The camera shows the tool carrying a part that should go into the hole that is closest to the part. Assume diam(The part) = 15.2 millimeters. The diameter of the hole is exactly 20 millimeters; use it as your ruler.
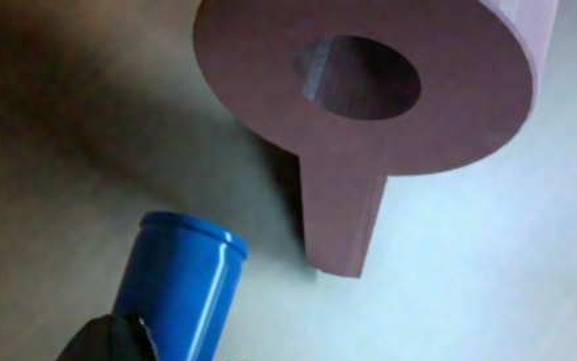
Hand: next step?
Tilt the part's rear end 10 degrees nearer to the camera, pivoting on its leading end. Move the part 15 mm to the right and 6 mm further from the camera. Then slide it straight in.
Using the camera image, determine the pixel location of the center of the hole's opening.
(354, 80)
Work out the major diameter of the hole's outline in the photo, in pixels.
132 px
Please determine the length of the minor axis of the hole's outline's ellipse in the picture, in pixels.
81 px
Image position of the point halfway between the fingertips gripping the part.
(156, 344)
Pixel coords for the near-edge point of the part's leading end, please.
(197, 218)
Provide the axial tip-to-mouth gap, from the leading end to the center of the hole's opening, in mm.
36 mm
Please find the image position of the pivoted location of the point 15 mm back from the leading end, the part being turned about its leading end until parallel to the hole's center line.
(160, 333)
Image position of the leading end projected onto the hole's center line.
(292, 285)
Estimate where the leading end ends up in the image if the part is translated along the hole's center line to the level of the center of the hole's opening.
(268, 26)
